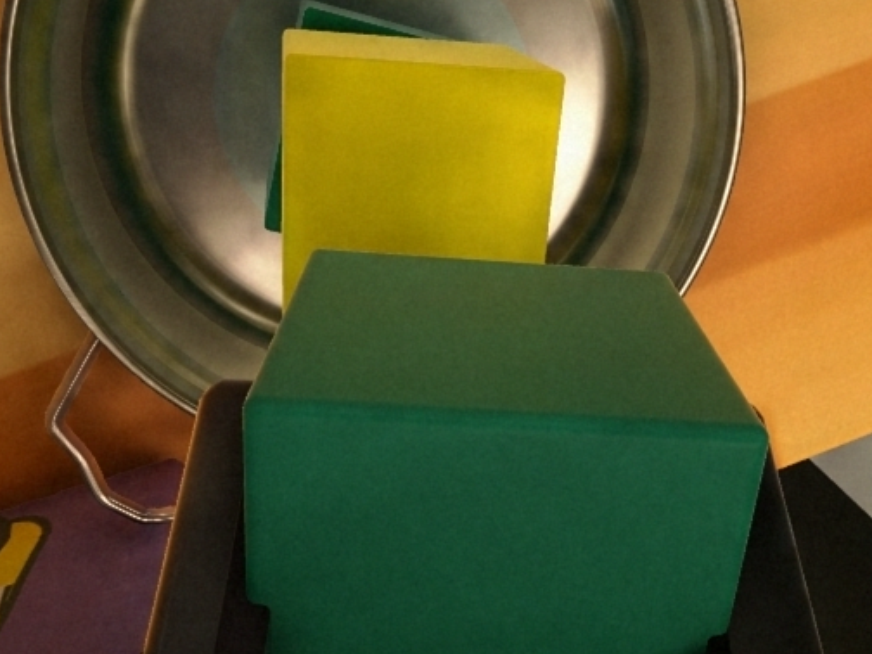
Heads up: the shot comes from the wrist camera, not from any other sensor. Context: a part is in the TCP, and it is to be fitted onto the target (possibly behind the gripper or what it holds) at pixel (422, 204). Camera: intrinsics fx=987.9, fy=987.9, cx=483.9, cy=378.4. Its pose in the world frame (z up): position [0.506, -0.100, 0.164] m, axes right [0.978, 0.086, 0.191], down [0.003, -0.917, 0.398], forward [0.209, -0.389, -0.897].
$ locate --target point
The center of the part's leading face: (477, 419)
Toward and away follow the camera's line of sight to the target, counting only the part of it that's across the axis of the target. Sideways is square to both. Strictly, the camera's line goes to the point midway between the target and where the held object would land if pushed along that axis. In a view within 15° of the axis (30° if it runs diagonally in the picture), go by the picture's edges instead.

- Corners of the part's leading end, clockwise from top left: (310, 245), (669, 269), (621, 567), (307, 551)
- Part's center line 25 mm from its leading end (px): (487, 592)
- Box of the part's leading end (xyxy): [307, 245, 669, 567]
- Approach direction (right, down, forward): [-0.19, -0.40, 0.90]
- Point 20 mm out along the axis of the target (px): (452, 258)
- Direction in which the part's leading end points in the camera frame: [-0.03, -0.40, 0.91]
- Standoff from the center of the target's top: 28.0 mm
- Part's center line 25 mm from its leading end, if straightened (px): (550, 588)
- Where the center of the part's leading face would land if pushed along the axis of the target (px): (431, 310)
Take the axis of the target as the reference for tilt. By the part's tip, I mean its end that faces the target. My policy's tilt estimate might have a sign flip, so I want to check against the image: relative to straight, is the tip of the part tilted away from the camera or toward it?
The tip is tilted away from the camera.
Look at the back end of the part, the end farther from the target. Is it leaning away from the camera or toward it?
Toward it
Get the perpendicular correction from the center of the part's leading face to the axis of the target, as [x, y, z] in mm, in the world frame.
[-1.8, 12.0, 0.0]
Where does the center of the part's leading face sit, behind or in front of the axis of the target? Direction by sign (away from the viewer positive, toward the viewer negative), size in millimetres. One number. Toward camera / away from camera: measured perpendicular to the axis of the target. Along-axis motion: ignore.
11.4
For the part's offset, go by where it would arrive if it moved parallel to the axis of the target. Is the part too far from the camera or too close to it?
Too far from the camera, by 11.4 mm.
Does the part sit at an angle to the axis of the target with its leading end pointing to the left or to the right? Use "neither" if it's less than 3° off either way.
Right
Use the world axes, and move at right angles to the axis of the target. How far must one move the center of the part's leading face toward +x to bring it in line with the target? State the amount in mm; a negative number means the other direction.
-1.8
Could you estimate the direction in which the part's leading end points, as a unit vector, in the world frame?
[0.16, 0.01, -0.99]
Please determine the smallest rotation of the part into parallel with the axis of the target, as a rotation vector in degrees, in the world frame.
[-1, 9, 0]
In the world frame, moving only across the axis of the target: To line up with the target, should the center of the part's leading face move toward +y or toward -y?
+y
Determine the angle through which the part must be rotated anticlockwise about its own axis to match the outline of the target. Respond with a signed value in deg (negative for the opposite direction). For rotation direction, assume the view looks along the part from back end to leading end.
0
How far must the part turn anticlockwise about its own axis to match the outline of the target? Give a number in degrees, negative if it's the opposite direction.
0
